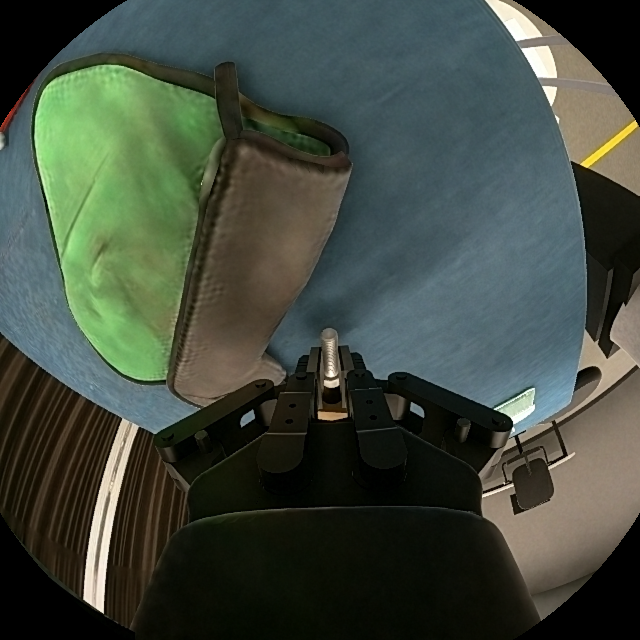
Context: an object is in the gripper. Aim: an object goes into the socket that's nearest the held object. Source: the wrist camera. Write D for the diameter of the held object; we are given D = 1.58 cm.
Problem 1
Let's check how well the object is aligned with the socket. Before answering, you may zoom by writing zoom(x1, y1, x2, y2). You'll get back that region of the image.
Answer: zoom(270, 300, 380, 410)
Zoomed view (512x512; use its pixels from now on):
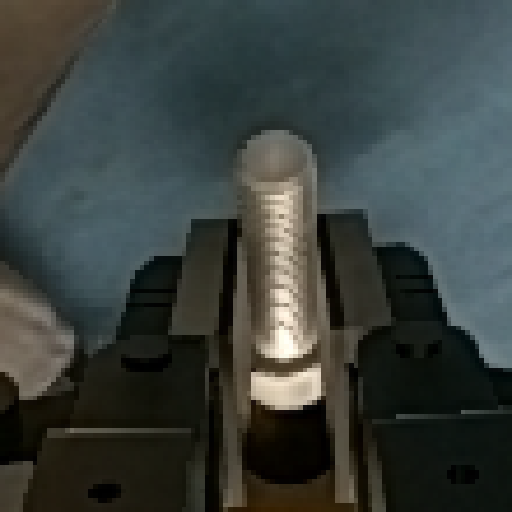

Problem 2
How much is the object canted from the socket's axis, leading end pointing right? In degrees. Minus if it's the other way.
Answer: -7

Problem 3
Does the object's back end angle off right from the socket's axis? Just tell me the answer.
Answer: yes

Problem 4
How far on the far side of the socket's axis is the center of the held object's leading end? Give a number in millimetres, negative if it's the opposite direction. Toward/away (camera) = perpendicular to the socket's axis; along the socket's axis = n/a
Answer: 10.8

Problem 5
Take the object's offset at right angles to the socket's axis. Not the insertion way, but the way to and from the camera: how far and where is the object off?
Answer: 10.8 mm too far from the camera

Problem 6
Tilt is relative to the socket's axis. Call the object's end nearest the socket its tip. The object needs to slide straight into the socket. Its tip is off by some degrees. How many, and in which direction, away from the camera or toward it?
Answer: 6 degrees, away from the camera.
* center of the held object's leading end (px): (286, 365)
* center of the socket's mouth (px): (292, 435)
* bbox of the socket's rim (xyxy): [236, 387, 348, 485]
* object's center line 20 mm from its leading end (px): (282, 293)
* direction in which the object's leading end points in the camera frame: [0.06, 0.68, 0.73]
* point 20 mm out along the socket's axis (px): (266, 363)
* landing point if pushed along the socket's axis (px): (288, 373)
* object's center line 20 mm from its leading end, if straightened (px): (260, 288)
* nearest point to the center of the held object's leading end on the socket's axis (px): (289, 427)
